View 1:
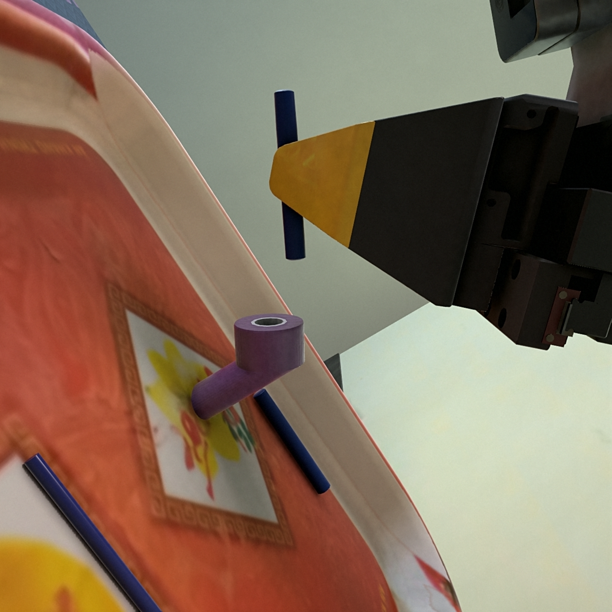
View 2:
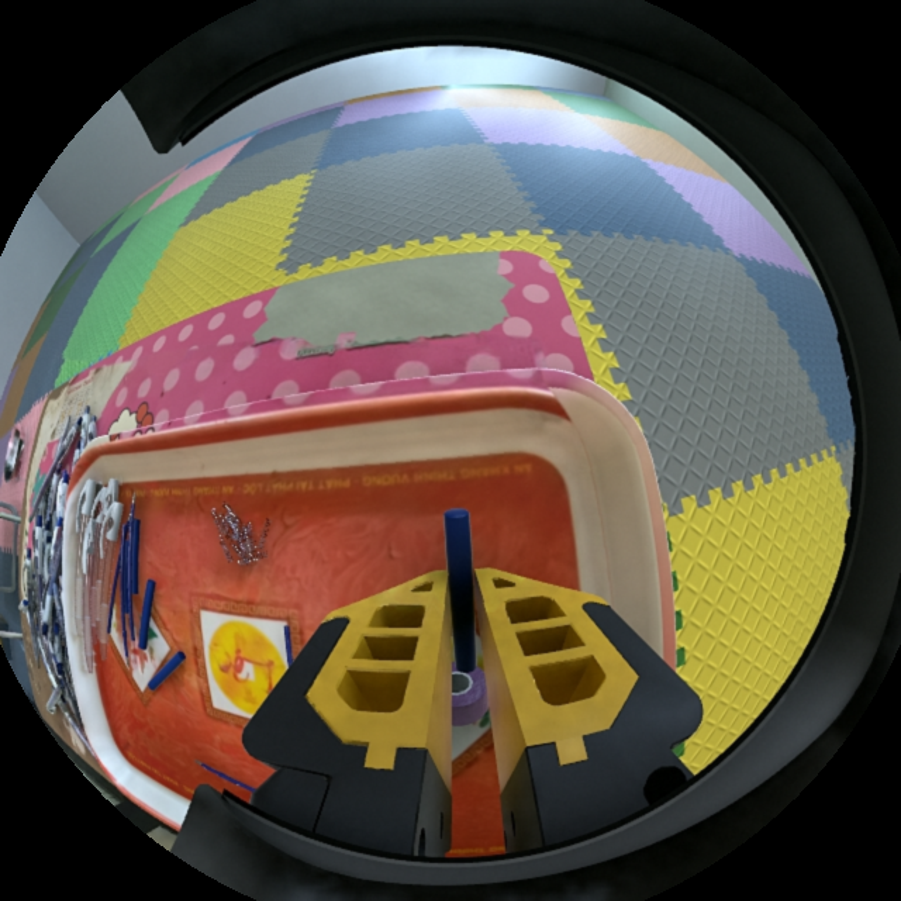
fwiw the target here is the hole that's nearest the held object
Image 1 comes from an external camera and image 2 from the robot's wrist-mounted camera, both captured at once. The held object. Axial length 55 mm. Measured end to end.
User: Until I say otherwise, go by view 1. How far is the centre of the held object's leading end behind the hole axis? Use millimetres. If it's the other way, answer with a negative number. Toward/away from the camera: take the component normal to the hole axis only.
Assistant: 3.7
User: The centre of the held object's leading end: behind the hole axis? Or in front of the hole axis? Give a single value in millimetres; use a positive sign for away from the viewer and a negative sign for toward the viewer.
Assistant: 3.7
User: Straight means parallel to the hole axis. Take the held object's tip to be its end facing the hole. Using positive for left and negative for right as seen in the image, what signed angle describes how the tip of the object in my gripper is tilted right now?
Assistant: -2.6°
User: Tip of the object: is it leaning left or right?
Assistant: Right.
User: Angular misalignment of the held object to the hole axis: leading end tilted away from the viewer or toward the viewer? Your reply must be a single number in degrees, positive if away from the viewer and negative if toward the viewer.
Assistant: -1.8
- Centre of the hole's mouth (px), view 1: (268, 321)
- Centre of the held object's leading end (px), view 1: (295, 259)
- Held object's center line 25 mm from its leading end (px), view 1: (290, 185)
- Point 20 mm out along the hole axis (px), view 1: (266, 264)
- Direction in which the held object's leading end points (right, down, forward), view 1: [0.07, 0.98, 0.20]
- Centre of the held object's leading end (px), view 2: (466, 666)
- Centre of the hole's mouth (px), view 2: (456, 683)
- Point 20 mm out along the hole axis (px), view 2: (451, 649)
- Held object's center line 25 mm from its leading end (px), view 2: (462, 608)
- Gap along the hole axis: 20.9 mm
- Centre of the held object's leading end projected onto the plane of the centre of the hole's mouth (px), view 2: (469, 701)
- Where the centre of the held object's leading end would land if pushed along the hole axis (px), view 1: (297, 318)
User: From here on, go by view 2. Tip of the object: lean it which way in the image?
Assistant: Right
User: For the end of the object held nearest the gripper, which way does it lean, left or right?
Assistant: right
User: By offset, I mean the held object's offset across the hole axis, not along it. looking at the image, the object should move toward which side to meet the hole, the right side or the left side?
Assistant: the left side
